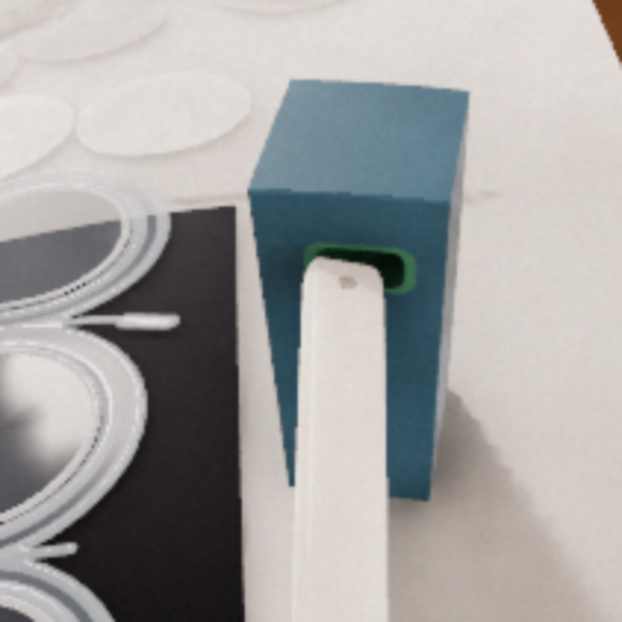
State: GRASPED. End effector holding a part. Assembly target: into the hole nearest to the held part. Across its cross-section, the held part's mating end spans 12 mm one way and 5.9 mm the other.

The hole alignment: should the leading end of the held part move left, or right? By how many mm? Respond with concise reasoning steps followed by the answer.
Leading end at [343, 268], hole at [359, 268]
Gap along the axis ≈ 3.5 mm
Pushed straight in, it lands at [346, 255]
Its miss has a component of 15.7 px left
Scale that way ≈ 6.36 px/mm
Offset = 15.7 / 6.36 = 2.5 mm
Answer: Right, 2.5 mm
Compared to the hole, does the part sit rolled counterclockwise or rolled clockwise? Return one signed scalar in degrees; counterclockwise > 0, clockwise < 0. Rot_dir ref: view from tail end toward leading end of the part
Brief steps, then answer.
Across its leading end, its midline runs from [309, 262] to [377, 274]
Matched to the hole, that would run from [308, 269] to [378, 268]
So it's rolled about 15° clockwise
Answer: -15
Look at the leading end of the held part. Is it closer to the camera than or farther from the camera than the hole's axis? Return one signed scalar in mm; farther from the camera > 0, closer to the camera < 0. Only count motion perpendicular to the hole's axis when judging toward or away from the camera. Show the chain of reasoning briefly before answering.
Leading end at [343, 268], hole at [359, 268]
Gap along the axis ≈ 3.5 mm
Pushed straight in, it lands at [346, 255]
Its miss has a component of 9.8 px closer to the camera
Scale that way ≈ 4.32 px/mm
Offset = 9.8 / 4.32 = 2.3 mm
Answer: -2.3
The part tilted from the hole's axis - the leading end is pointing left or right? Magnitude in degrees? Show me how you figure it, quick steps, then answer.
Leading end at [343, 268]
50 mm back along its center line: [341, 503]
If it were straight, that would be at [286, 505]
The difference has a component of 53.0 px right
At about 7.61 px/mm, that's 53.0 / 7.61 = 7.0 mm
Its tail end leans asin(7.0 / 50) = 8° that way, so its leading end points left
Answer: Left, 8°
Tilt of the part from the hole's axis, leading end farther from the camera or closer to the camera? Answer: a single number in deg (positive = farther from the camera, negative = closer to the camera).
3
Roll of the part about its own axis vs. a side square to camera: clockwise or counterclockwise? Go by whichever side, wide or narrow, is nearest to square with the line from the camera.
Clockwise
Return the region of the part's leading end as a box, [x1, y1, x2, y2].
[308, 253, 378, 283]
